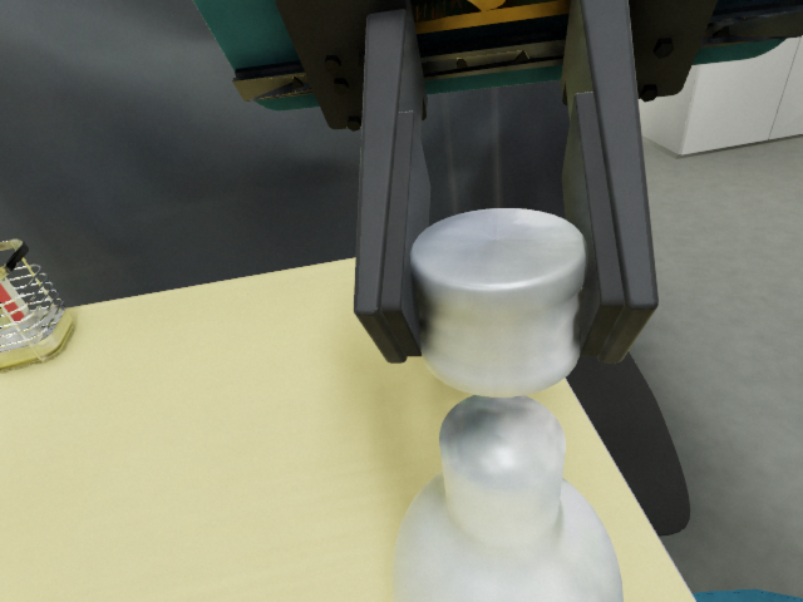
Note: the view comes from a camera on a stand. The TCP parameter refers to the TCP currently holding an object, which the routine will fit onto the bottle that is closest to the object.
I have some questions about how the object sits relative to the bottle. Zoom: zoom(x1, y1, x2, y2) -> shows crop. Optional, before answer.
zoom(240, 80, 690, 530)
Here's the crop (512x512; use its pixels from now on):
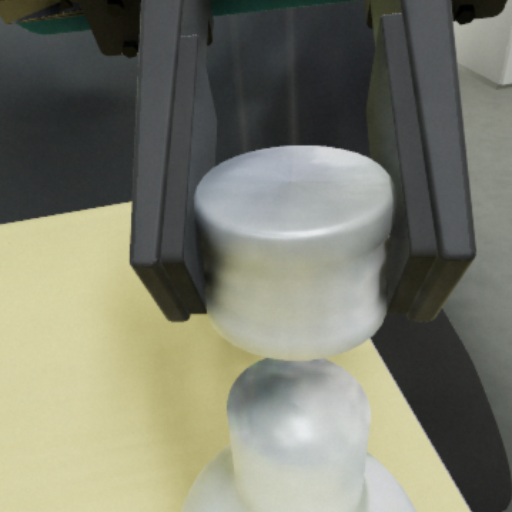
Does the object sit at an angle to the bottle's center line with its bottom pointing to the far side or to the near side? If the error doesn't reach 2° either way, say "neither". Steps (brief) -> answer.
If it were straight, the object would be seen about 48° from end-on
It's seen about 52° from end-on
Its tail end leans 52 - 48 = 4° to the far side, so its bottom points to the near side
So: Near side
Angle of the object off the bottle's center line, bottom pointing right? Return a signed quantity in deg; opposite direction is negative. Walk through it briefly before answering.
Bottom at (293, 304)
20 mm back along its center line: (290, 196)
If it were straight, that would be at (292, 200)
The difference has a component of 1.4 px left
At about 7.02 px/mm, that's 1.4 / 7.02 = 0.2 mm
Its tail end leans asin(0.2 / 20) = 1° that way, so its bottom points right
So: 1
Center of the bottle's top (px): (296, 405)
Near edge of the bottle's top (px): (297, 469)
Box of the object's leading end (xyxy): [206, 256, 386, 366]
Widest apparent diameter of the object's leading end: 180 px
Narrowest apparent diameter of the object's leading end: 110 px
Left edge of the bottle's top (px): (226, 402)
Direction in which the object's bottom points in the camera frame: [0.13, 0.84, 0.53]
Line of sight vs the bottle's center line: 38°
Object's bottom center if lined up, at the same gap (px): (295, 304)
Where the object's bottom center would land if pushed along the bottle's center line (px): (294, 404)
